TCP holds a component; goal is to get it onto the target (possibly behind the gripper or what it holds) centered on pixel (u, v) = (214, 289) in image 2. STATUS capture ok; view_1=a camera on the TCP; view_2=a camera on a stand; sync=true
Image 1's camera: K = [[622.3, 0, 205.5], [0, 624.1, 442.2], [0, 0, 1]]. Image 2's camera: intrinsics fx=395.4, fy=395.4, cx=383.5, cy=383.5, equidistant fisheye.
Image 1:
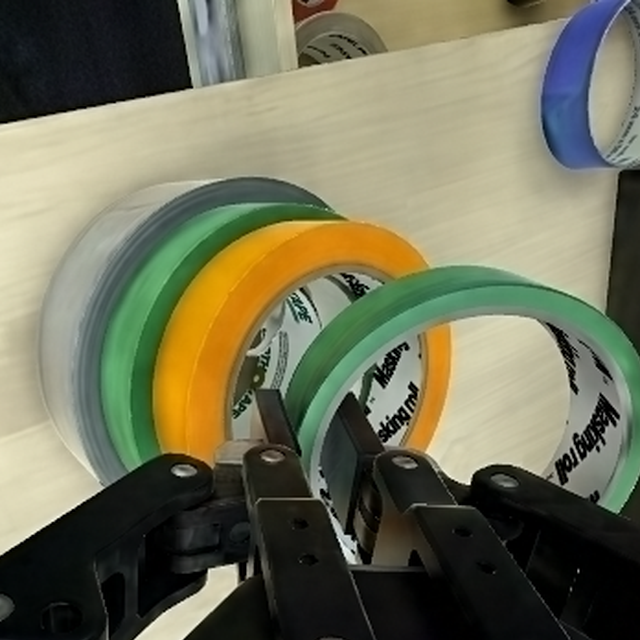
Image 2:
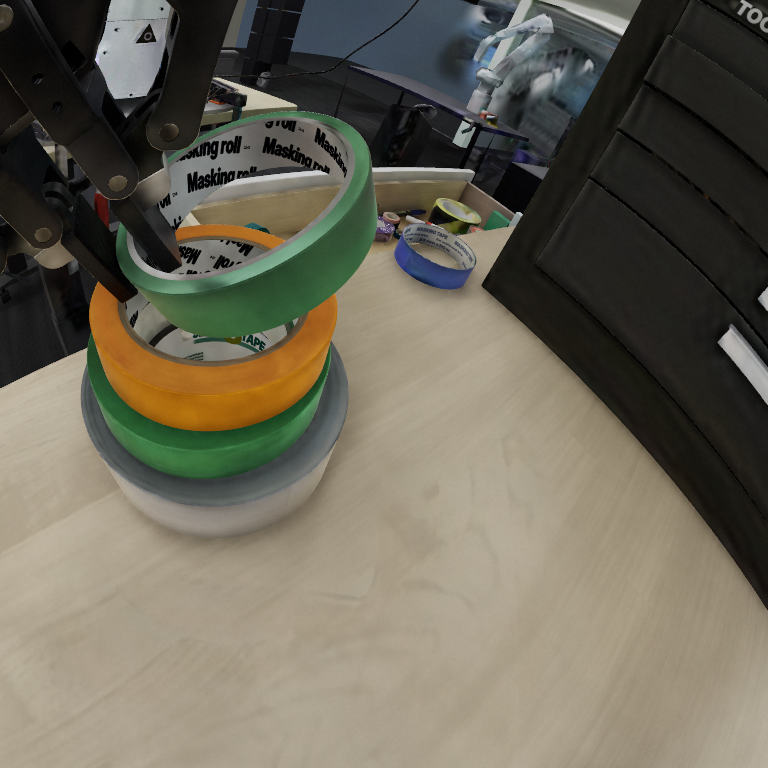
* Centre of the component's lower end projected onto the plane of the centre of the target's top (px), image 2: (248, 288)
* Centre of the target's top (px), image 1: (334, 398)
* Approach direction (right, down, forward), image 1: [-0.48, -0.31, 0.82]
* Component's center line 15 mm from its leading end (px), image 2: (241, 202)
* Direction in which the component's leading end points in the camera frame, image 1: [-0.02, -0.42, 0.91]
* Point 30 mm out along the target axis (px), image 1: (404, 425)
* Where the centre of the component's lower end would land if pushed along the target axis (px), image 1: (368, 400)
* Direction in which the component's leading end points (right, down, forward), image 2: [0.07, 0.37, 0.93]
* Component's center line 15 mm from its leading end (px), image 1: (454, 447)
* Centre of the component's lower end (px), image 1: (435, 425)
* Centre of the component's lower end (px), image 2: (255, 230)
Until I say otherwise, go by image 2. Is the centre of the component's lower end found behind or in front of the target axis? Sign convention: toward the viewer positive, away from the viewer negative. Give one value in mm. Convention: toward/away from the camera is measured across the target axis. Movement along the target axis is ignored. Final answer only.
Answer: -1.4
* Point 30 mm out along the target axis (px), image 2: (217, 226)
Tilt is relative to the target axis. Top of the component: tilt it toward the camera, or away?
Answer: Away
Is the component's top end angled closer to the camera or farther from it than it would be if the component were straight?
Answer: It's angled closer to the camera.
